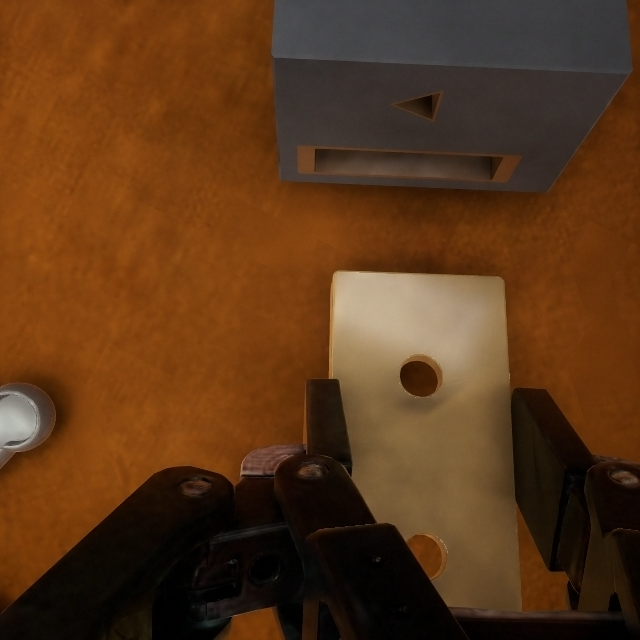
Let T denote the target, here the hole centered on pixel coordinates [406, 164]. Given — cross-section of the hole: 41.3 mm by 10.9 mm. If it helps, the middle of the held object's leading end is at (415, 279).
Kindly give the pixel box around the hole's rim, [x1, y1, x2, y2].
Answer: [314, 148, 503, 180]

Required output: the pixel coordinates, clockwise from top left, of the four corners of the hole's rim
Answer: (314, 148), (503, 157), (491, 180), (314, 171)

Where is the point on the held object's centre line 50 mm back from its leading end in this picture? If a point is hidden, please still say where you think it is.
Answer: (419, 495)

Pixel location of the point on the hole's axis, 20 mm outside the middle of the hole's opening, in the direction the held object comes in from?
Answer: (405, 247)

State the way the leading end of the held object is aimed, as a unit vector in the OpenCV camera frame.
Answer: [0.02, -0.95, 0.30]

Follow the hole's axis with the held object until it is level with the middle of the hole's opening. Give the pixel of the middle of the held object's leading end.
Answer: (416, 196)

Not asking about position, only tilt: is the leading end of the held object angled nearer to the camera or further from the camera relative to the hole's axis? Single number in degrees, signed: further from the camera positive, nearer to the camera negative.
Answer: 1

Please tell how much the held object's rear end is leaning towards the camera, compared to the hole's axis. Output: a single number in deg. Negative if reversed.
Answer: 1

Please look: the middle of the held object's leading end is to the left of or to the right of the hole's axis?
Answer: Right

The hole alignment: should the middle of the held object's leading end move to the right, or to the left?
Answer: Left

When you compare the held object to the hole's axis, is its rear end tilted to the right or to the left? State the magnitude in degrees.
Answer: Right, 1°

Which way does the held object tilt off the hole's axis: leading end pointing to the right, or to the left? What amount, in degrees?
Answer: Left, 1°

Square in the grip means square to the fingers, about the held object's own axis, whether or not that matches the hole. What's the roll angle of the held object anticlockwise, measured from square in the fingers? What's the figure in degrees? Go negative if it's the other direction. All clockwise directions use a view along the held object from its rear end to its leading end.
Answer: 1

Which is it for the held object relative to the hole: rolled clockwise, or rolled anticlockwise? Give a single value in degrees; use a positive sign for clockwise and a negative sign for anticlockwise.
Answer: 1

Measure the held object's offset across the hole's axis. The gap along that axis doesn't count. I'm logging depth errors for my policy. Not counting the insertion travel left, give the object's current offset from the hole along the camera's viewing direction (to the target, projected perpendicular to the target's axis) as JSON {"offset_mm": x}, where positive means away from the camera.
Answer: {"offset_mm": 16.3}

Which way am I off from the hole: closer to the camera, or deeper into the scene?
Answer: Deeper into the scene.

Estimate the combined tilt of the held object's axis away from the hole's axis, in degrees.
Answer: 1°

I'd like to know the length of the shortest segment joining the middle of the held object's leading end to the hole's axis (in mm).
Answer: 16.4 mm
